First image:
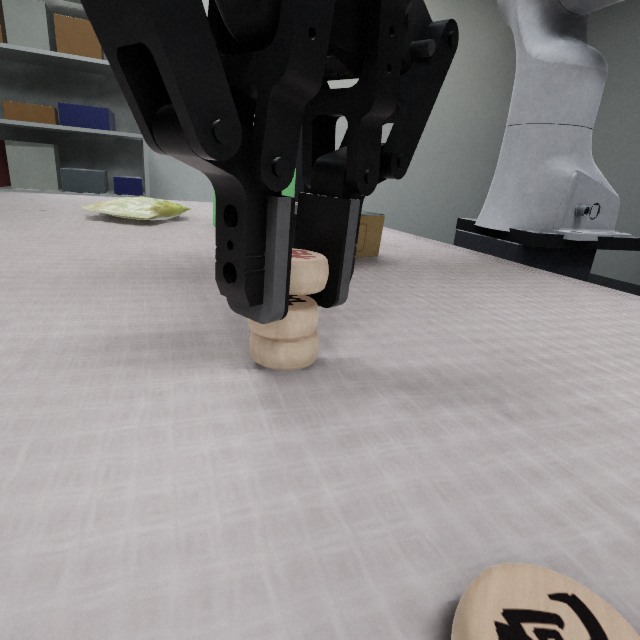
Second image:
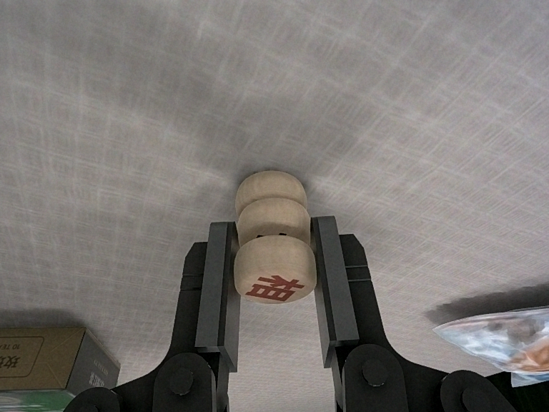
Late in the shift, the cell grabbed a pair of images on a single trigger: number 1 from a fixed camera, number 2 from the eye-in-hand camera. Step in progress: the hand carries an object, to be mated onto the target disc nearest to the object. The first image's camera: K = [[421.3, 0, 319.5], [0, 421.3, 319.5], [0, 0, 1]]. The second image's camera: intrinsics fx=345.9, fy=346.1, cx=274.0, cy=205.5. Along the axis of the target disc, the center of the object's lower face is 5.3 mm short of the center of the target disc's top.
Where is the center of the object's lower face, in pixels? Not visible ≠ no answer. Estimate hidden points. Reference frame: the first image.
[290, 285]
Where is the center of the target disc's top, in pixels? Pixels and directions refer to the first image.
[283, 299]
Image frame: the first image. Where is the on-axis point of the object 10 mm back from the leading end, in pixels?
[292, 256]
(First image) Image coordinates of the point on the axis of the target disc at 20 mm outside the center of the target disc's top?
[287, 240]
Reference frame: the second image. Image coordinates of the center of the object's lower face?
[274, 255]
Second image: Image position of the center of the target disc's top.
[275, 245]
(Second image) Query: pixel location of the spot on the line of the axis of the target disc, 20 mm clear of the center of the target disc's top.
[278, 305]
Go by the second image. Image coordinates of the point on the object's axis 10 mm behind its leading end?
[275, 285]
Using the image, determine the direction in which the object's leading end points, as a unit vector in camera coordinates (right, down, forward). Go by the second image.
[-0.04, -0.76, 0.64]
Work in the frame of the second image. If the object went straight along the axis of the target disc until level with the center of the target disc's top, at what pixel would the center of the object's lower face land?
[273, 240]
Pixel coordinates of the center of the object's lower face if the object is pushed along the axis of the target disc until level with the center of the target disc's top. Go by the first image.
[289, 300]
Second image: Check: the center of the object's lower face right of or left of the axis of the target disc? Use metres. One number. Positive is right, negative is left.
0.000
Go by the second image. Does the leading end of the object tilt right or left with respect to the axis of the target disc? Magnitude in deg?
0.0°
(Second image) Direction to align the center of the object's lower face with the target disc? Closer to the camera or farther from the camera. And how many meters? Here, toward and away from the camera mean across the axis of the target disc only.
farther, 0.002 m
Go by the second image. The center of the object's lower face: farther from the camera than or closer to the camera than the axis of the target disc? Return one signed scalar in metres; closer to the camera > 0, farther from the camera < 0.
0.002
